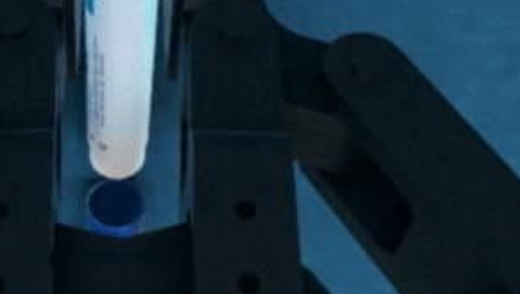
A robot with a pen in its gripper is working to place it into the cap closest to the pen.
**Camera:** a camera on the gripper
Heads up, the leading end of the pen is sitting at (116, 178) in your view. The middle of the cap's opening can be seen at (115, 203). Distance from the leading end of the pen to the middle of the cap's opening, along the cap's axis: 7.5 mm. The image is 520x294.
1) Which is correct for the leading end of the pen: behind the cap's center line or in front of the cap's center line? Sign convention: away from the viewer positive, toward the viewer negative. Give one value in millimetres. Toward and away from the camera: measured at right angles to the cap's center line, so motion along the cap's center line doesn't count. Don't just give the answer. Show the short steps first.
Leading end at (116, 178), cap at (115, 203)
Gap along the axis ≈ 7.5 mm
Pushed straight in, it lands at (116, 195)
Its miss has a component of 7.9 px away from the viewer
Scale that way ≈ 3.33 px/mm
Offset = 7.9 / 3.33 = 2.4 mm
So: 2.4

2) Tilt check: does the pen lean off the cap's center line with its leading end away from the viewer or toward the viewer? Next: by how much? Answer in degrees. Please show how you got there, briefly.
If it were straight, the pen would be seen about 35° from end-on
It's seen about 29° from end-on
Its back end leans 35 - 29 = 6° toward the viewer, so its leading end points away from the viewer
So: Away, 6 degrees
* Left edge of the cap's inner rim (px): (88, 202)
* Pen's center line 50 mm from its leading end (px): (119, 63)
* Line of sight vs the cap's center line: 33 degrees
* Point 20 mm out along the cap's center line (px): (117, 156)
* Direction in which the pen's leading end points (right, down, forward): [-0.09, 0.61, 0.79]
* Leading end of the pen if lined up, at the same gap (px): (116, 186)
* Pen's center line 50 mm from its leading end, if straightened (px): (121, 44)
